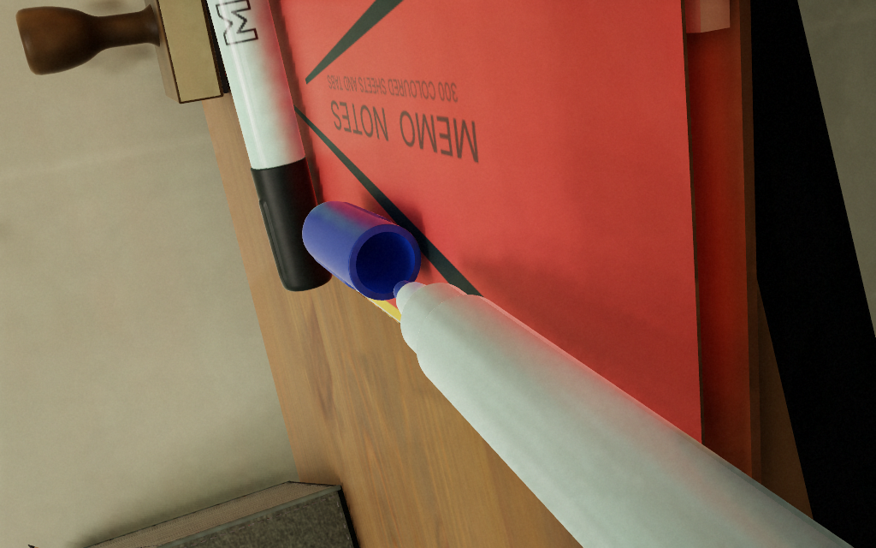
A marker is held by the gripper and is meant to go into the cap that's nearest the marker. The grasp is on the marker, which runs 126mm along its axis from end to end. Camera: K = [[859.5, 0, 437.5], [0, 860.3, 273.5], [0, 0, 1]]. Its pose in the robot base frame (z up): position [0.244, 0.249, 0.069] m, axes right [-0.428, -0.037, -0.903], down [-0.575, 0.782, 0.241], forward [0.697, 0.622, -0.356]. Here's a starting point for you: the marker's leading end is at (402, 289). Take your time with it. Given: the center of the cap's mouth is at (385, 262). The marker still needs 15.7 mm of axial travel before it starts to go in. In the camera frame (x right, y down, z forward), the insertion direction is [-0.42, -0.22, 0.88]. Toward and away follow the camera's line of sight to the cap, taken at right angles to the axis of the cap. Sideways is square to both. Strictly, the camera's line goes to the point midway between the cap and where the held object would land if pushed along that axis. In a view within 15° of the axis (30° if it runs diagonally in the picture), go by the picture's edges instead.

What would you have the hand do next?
Tilt the marker's rear end 3 deg toward the top of the picture and 3 deg further from the camera, pivoting on its leading end. Shift the marker 2.7 mm toward the top of the picture. Then push it straight in.

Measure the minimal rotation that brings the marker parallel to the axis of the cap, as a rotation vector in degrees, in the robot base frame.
[2, -4, 0]

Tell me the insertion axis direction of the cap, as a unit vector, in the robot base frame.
[0.92, 0.39, 0.01]

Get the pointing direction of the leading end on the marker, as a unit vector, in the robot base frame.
[0.92, 0.39, -0.07]

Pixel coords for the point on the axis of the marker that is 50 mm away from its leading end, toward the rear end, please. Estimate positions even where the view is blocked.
(525, 396)

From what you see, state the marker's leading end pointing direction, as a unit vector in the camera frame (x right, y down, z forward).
[-0.34, -0.24, 0.91]

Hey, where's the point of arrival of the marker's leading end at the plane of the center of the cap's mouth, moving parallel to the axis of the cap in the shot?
(371, 270)

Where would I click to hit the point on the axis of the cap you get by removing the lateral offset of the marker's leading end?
(418, 281)

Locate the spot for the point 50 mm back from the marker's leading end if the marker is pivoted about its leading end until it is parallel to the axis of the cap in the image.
(555, 386)
